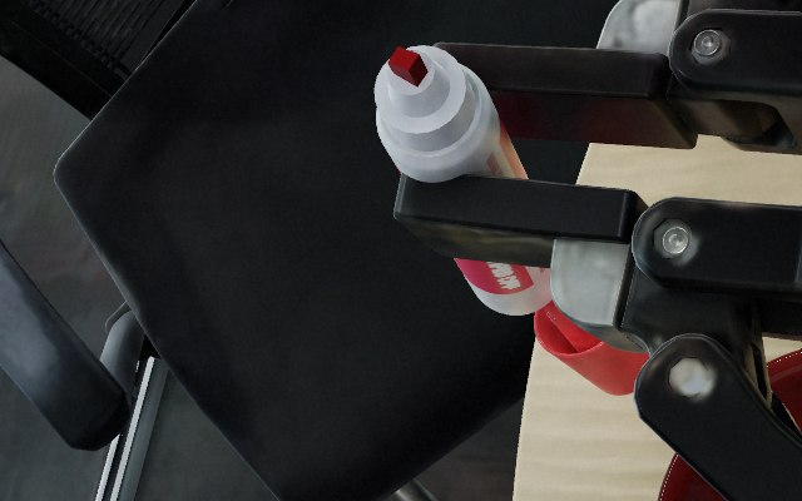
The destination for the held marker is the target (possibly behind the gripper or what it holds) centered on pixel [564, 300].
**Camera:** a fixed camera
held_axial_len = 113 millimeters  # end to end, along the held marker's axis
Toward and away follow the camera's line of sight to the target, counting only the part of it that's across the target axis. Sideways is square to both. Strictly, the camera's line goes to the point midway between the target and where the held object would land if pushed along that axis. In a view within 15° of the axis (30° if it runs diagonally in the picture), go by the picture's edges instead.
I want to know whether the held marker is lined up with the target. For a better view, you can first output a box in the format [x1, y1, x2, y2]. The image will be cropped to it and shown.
[440, 180, 600, 340]
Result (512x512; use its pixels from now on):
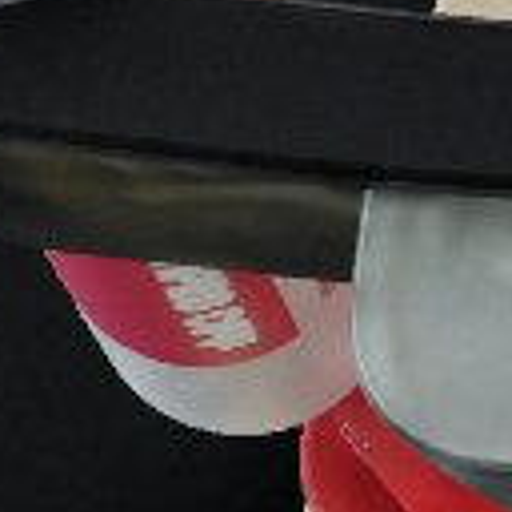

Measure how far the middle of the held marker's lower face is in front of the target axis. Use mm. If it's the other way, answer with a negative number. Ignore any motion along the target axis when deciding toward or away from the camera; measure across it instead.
-8.3

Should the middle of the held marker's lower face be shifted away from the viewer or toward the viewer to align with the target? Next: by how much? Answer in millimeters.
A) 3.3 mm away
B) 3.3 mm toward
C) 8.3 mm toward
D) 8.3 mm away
C

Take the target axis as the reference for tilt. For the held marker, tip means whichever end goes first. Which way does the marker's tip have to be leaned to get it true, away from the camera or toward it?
Toward

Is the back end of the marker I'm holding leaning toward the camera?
Yes.
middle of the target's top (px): (399, 385)
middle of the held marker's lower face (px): (248, 289)
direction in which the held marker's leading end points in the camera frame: [0.20, 0.26, 0.95]
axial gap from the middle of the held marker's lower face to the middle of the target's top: 6.2 mm
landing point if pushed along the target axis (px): (296, 334)
